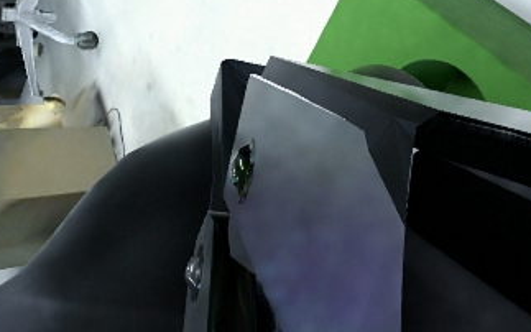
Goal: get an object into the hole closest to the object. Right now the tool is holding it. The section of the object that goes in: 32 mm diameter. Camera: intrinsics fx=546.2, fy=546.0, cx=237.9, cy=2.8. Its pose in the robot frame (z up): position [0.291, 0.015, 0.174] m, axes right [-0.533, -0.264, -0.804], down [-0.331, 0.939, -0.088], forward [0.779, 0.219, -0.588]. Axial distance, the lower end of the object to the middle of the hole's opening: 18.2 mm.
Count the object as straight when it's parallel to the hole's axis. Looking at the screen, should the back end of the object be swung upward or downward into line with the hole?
upward
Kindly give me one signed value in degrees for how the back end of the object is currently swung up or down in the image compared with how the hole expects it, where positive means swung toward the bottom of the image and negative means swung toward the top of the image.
+13.3°
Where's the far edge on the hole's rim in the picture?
(378, 128)
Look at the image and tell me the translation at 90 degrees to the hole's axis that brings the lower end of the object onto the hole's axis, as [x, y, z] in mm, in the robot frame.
[0.6, -0.3, 0.0]
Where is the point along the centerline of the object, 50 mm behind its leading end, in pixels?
(242, 212)
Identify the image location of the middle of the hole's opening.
(430, 124)
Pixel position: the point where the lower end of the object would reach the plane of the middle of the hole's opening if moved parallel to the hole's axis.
(431, 126)
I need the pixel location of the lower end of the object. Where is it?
(384, 130)
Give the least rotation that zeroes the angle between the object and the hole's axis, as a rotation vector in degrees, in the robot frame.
[6, 14, 0]
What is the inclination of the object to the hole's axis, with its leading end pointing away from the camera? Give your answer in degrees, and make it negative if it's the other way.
8.8
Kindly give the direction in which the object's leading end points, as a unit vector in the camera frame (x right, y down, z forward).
[0.67, -0.10, 0.74]
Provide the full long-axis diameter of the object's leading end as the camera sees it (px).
144 px
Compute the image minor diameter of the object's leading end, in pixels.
115 px
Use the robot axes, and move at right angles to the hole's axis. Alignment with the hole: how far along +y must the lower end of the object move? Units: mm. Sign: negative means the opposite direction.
-0.3
